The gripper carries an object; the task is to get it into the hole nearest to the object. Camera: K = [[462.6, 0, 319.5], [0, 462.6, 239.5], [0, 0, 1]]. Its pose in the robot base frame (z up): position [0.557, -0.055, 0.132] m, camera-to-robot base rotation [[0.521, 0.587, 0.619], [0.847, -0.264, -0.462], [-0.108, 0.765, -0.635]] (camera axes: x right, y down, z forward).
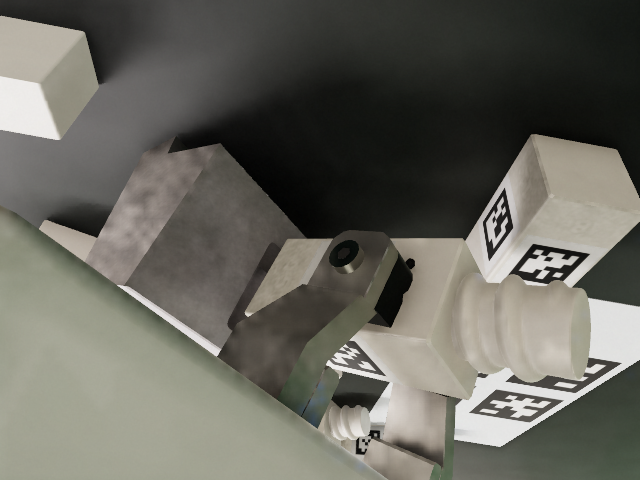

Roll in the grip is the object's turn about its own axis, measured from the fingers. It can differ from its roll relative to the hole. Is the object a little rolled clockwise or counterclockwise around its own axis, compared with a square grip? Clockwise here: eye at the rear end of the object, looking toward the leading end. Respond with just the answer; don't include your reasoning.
Clockwise
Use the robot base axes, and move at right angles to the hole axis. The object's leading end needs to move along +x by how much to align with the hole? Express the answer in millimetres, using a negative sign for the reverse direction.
3.1
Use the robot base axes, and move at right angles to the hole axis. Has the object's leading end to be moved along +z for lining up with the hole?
Yes
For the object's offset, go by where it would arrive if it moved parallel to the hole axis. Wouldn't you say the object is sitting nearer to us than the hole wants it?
Yes
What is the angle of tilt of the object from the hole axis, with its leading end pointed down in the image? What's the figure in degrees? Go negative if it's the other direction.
1
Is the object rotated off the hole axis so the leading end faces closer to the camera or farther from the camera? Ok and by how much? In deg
0 degrees
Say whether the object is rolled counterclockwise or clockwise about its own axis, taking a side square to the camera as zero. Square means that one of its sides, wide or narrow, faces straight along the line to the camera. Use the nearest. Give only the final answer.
Clockwise
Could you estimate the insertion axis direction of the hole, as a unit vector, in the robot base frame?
[0.00, -0.94, -0.34]
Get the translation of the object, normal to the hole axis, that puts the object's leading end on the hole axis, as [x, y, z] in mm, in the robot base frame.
[3.1, -0.5, 1.5]
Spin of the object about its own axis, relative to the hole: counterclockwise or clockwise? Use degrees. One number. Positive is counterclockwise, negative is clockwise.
-4
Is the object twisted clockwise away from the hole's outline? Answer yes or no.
Yes
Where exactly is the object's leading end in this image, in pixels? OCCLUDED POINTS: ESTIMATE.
(290, 299)
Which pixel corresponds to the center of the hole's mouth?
(278, 305)
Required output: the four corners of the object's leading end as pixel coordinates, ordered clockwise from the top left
(286, 237), (330, 288), (294, 360), (242, 312)
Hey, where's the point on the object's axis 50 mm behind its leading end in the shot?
(423, 315)
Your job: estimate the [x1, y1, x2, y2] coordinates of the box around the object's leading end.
[242, 237, 330, 360]
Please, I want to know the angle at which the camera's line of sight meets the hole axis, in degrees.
45 degrees
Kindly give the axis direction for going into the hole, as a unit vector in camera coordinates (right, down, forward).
[-0.76, -0.01, 0.65]
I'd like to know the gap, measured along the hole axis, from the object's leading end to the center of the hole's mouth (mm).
7.6 mm
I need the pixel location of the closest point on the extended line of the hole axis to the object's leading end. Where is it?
(293, 308)
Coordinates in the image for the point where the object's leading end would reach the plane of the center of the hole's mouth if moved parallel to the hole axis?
(275, 297)
